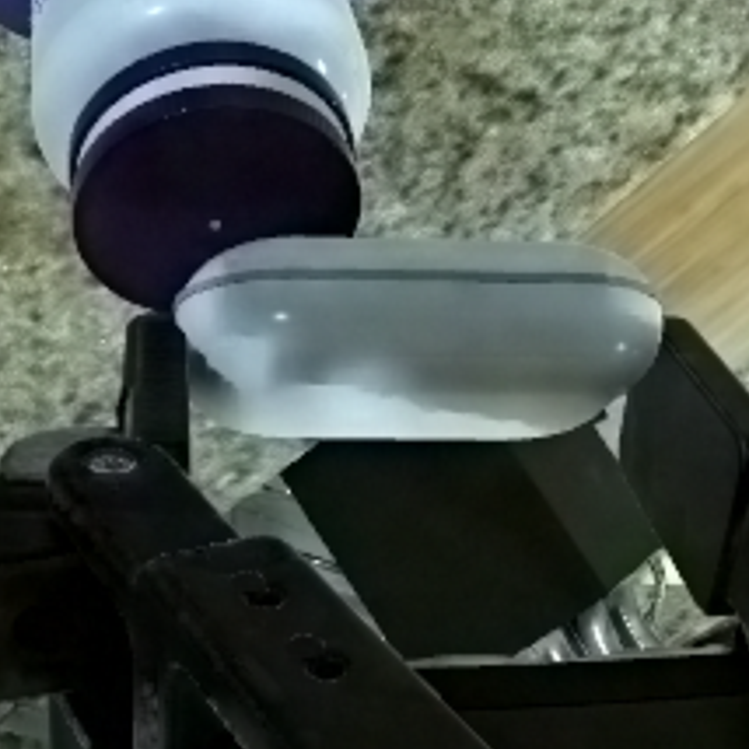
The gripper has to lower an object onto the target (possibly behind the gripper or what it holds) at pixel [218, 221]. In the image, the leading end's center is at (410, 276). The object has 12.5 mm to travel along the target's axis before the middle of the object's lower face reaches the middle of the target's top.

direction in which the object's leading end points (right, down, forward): [0.04, -0.93, 0.37]
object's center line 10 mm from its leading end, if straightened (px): (426, 335)

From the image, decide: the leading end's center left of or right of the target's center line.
right

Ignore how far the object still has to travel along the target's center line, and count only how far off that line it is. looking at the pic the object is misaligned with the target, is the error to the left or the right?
to the right
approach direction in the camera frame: [-0.06, -0.67, 0.74]
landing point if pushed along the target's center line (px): (391, 209)

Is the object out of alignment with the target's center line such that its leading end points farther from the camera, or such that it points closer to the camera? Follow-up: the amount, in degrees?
25° closer
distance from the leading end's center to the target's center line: 23 mm
